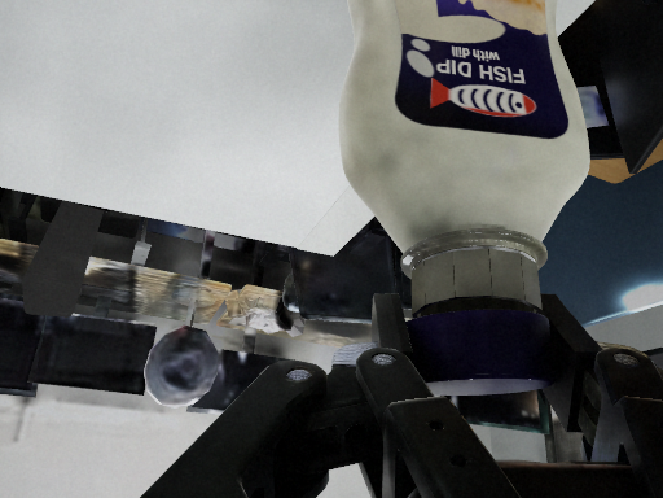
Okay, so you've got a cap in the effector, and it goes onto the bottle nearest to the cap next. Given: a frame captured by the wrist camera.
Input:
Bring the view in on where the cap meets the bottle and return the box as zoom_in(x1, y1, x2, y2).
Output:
zoom_in(370, 230, 620, 480)
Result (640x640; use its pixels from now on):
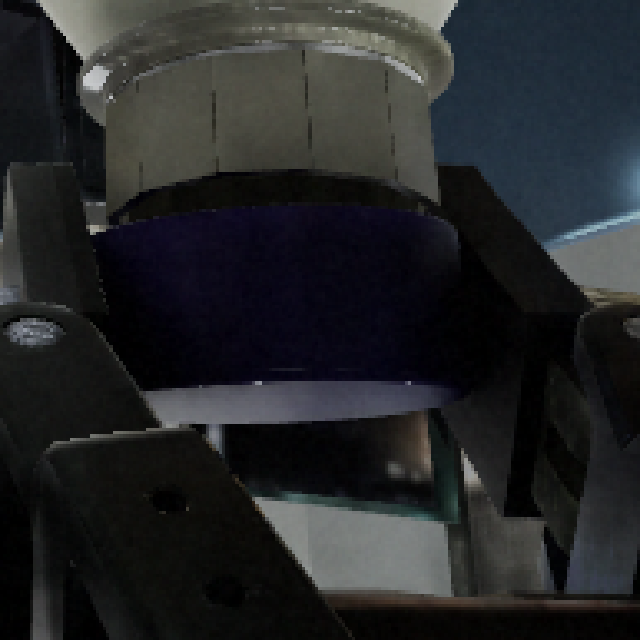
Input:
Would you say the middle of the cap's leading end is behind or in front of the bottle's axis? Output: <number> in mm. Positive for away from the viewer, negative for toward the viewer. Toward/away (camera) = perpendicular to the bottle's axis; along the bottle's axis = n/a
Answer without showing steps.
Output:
-0.5
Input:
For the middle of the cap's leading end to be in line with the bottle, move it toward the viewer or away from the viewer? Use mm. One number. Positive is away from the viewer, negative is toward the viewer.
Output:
+0.5
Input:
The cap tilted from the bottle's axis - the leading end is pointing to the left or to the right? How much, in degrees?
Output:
left, 1 degree
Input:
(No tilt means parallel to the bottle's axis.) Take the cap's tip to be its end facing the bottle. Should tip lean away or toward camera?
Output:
away
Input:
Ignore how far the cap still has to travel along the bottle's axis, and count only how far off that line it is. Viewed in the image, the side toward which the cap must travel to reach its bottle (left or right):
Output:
Right
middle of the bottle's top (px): (270, 225)
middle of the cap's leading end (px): (254, 245)
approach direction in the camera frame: [0.05, -0.91, 0.42]
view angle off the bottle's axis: 72 degrees
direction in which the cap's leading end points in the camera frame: [0.00, -0.94, 0.34]
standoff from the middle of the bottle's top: 2.3 mm
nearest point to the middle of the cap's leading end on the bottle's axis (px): (272, 245)
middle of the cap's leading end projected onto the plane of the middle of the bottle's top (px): (253, 224)
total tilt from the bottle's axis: 5 degrees
